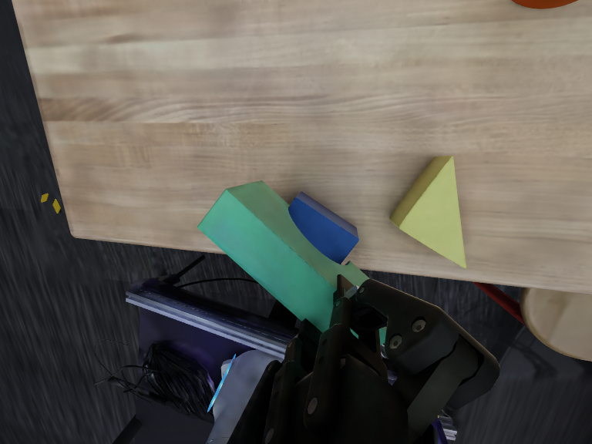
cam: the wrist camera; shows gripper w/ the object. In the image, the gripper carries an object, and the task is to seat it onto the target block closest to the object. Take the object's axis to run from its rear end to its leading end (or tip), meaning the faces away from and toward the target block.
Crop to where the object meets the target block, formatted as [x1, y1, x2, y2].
[200, 130, 430, 360]
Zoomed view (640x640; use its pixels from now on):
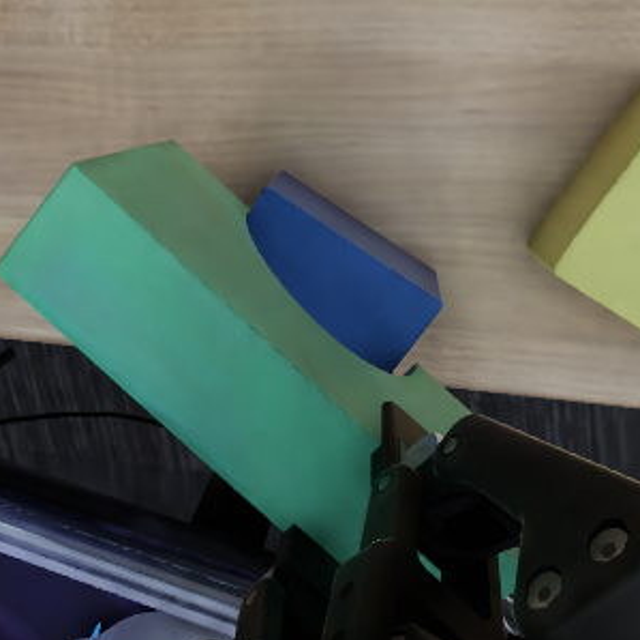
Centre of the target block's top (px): [298, 327]
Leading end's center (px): [298, 319]
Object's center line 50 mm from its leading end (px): [275, 379]
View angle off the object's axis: 21.6 deg
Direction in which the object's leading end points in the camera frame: [0.18, -0.25, 0.95]
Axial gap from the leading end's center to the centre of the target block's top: 3.2 mm
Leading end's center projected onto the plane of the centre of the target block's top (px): [300, 316]
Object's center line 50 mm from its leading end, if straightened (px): [274, 383]

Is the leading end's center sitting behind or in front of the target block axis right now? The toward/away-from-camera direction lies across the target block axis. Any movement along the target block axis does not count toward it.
In front

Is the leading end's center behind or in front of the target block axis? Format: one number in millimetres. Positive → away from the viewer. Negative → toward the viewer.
-4.1

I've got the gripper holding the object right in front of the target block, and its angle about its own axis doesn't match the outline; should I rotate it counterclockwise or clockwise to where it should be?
Rotate it 9.3° counterclockwise.

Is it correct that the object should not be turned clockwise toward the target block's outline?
Yes

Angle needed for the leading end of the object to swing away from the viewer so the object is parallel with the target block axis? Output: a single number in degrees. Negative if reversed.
-1.2
